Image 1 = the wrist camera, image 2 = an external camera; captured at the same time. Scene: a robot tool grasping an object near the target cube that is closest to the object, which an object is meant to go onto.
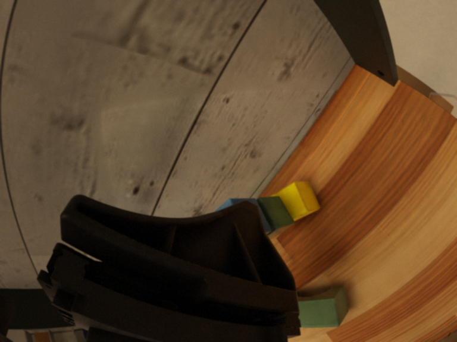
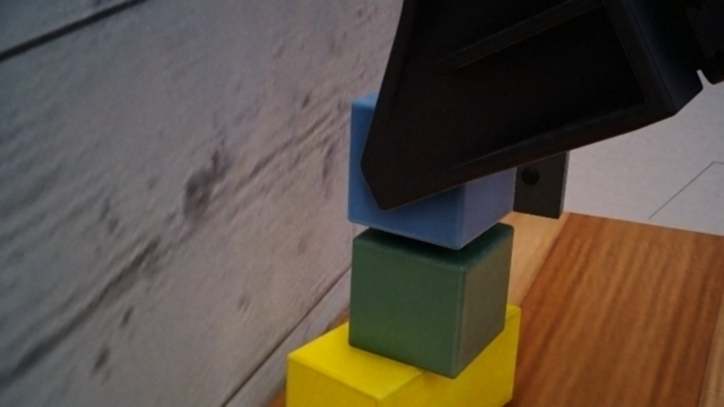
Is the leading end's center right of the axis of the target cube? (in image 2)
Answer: no

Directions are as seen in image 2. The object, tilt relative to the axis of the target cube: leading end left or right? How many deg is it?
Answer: 0°

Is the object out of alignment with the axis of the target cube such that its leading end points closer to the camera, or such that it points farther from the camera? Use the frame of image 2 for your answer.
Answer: closer

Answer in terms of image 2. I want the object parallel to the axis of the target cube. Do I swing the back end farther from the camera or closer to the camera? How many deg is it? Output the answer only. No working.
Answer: 2° closer
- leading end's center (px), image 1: (251, 222)
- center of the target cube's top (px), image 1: (255, 221)
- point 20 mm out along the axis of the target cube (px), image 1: (238, 225)
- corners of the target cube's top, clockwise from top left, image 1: (237, 215), (259, 196), (277, 228), (252, 245)
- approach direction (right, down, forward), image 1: [0.72, 0.05, 0.69]
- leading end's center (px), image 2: (430, 217)
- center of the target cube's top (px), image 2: (435, 230)
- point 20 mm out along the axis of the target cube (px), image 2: (440, 151)
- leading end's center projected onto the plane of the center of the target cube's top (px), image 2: (429, 232)
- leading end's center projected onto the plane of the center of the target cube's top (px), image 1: (254, 222)

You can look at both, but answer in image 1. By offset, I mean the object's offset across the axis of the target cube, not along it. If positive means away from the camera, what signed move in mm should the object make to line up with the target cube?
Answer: -1.6 mm
